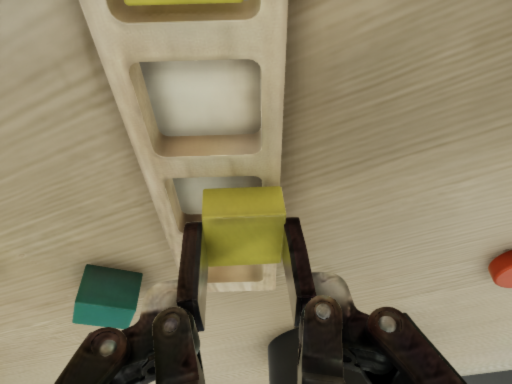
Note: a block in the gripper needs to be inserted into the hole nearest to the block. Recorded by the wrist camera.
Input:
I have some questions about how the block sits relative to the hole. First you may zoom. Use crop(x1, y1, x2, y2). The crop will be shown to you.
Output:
crop(80, 80, 380, 380)
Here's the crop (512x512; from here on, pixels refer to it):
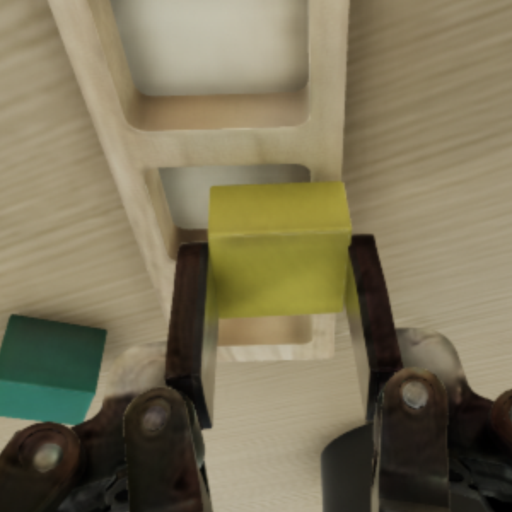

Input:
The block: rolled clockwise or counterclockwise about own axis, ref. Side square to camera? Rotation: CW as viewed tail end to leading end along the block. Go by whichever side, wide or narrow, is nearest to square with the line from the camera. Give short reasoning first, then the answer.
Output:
Across its leading end, its midline runs from (213, 229) to (339, 224)
Square to the camera, that would run from (214, 231) to (339, 222)
So it's rolled about 2° clockwise
So: Clockwise

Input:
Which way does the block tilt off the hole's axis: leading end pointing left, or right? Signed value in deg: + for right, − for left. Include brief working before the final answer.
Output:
Leading end at (277, 226)
10 mm back along its center line: (279, 256)
If it were straight, that would be at (277, 259)
The difference has a component of 1.9 px right
At about 4.14 px/mm, that's 1.9 / 4.14 = 0.5 mm
Its tail end leans asin(0.5 / 10) = 3° that way, so its leading end points left
So: -3

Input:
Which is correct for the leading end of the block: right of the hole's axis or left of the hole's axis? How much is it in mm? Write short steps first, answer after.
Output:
Leading end at (277, 226), hole at (234, 218)
Gap along the axis ≈ 2.8 mm
Pushed straight in, it lands at (277, 218)
Its miss has a component of 43.0 px right
Scale that way ≈ 3.94 px/mm
Offset = 43.0 / 3.94 = 10.9 mm
So: Right, 10.9 mm

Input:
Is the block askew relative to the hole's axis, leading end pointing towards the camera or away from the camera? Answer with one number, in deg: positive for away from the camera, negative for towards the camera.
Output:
7

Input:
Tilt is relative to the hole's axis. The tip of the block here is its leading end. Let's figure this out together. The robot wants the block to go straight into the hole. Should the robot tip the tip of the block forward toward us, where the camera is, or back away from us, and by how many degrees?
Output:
Forward toward us, 7 degrees.
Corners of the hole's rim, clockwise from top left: (140, 168), (311, 163), (312, 259), (169, 263)
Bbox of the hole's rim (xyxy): [140, 163, 312, 263]
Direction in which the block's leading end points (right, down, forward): [-0.08, -0.68, 0.73]
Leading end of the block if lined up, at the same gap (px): (233, 226)
